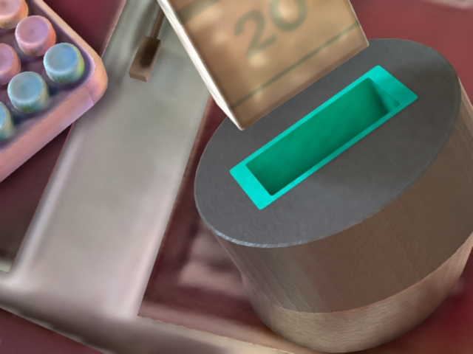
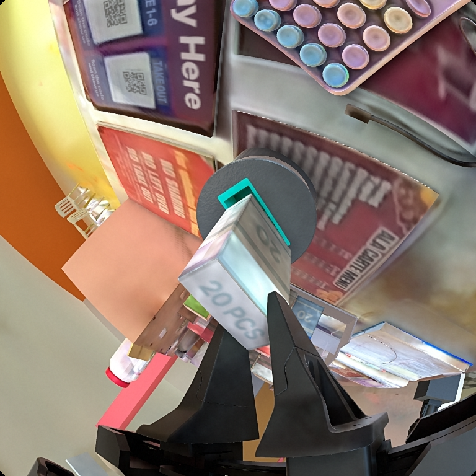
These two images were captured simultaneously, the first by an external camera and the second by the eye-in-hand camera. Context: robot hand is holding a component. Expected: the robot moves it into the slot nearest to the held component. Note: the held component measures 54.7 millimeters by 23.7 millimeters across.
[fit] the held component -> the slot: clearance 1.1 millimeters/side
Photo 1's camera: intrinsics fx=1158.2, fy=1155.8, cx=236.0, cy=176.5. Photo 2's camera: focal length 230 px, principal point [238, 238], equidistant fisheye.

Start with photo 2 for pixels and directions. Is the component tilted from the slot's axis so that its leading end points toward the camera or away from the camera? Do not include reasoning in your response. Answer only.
Toward
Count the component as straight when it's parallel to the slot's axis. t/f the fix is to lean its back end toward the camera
true
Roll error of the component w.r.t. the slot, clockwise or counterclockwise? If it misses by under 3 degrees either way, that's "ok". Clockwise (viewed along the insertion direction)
ok
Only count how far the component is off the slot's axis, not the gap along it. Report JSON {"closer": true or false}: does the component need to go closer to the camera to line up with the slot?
{"closer": false}
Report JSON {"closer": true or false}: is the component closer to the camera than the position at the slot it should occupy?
{"closer": true}
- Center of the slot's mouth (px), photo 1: [321, 135]
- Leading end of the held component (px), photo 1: [291, 74]
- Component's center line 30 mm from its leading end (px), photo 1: [258, 10]
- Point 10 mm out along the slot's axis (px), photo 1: [309, 115]
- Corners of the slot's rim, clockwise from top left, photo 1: [244, 164], [368, 76], [401, 104], [271, 196]
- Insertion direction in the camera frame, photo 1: [0.46, 0.68, 0.57]
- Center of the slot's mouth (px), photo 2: [254, 220]
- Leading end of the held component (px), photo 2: [259, 230]
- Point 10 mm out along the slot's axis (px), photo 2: [252, 225]
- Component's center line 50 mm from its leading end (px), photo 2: [248, 268]
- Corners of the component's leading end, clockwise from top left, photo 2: [225, 209], [251, 193], [291, 251], [266, 263]
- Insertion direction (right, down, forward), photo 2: [0.20, -0.41, 0.89]
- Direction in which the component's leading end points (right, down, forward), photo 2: [0.21, -0.46, 0.86]
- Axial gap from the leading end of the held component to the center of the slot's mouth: 24.4 mm
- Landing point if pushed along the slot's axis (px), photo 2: [262, 220]
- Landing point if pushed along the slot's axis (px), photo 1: [320, 122]
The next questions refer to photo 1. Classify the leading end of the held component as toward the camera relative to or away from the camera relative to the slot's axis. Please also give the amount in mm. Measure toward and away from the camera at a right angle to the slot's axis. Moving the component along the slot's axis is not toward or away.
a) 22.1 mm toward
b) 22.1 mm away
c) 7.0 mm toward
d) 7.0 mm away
d
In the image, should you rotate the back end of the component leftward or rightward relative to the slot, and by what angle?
Leftward, 3°
